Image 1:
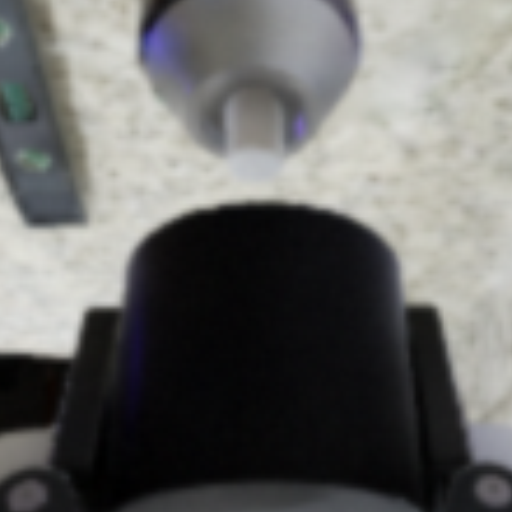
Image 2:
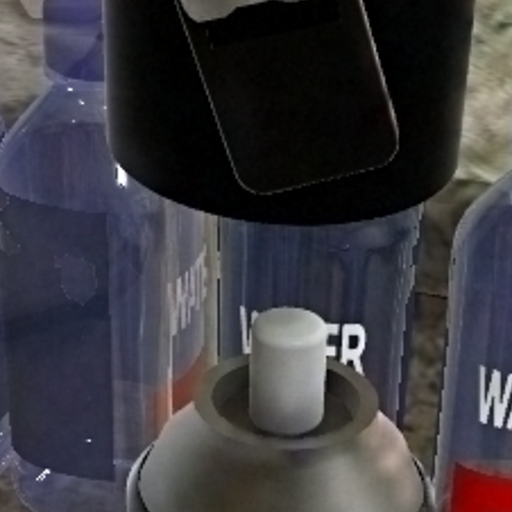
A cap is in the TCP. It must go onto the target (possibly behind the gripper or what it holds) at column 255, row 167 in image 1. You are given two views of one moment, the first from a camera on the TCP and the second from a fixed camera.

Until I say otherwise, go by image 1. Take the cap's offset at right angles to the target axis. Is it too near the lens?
Yes
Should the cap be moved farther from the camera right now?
Yes
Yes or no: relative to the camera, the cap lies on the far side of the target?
No
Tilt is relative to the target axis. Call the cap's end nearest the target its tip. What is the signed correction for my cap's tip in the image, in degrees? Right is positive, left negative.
-2°
